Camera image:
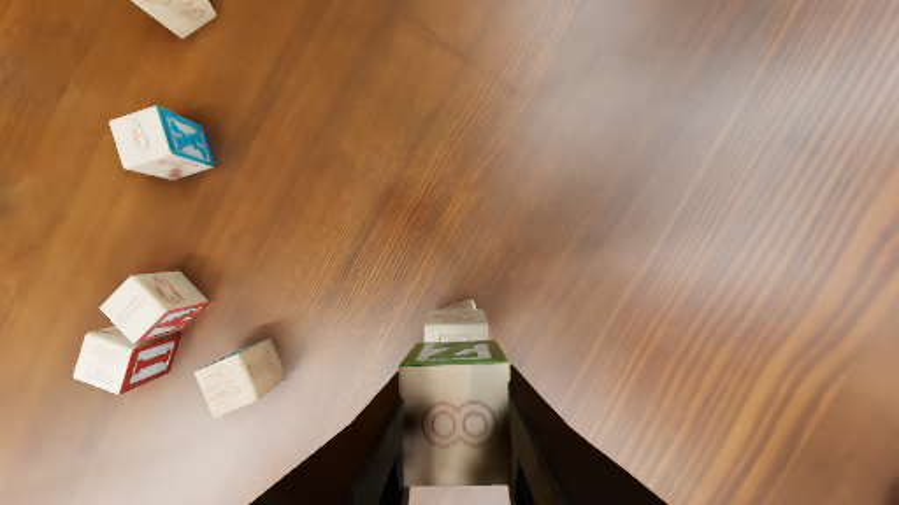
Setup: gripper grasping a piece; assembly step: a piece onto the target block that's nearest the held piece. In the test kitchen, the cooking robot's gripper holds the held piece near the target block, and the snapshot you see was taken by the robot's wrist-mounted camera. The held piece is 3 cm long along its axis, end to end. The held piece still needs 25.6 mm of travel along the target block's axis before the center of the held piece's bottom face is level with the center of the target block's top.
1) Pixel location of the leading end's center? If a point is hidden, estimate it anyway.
[457, 382]
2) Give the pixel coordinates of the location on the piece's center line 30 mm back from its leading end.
[455, 423]
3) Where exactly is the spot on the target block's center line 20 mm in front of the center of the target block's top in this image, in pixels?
[456, 375]
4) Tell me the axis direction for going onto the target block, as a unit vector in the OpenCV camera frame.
[0.03, -0.03, 1.00]
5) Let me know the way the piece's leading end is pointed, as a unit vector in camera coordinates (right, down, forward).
[0.05, 0.12, 0.99]
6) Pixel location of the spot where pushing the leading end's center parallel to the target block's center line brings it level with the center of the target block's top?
[457, 355]
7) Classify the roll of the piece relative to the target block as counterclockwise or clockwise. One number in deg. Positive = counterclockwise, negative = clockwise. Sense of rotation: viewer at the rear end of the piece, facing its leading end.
2
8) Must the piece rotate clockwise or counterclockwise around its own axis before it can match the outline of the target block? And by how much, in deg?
clockwise, 2°
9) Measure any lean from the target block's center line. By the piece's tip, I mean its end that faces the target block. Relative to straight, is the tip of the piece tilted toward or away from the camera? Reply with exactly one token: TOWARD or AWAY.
AWAY
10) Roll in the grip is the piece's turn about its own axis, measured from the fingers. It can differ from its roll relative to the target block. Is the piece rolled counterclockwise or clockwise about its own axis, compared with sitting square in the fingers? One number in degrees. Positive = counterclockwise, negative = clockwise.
2
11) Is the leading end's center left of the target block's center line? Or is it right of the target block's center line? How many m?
0.000 m
